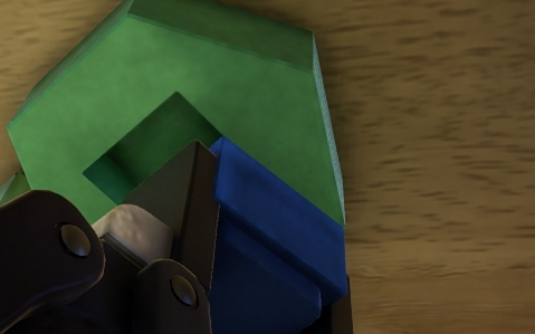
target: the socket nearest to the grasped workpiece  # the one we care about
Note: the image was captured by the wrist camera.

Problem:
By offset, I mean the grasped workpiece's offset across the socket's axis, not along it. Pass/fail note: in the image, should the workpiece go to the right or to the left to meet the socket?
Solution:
To the left
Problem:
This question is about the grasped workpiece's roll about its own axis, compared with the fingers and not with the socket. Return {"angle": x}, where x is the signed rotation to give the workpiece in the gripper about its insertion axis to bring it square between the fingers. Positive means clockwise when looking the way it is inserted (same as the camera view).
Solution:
{"angle": 5}
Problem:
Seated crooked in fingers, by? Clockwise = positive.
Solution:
-5°
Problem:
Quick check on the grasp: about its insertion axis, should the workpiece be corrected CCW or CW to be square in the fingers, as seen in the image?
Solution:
CW
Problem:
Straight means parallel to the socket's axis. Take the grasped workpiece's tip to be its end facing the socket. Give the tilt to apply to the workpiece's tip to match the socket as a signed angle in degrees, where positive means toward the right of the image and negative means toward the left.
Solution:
+2°
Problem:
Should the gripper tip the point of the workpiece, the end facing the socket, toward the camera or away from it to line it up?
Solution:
Away from it
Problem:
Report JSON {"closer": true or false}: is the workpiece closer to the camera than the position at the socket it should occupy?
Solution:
{"closer": true}
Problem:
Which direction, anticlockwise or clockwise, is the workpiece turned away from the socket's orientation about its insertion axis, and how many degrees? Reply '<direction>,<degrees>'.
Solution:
anticlockwise,5
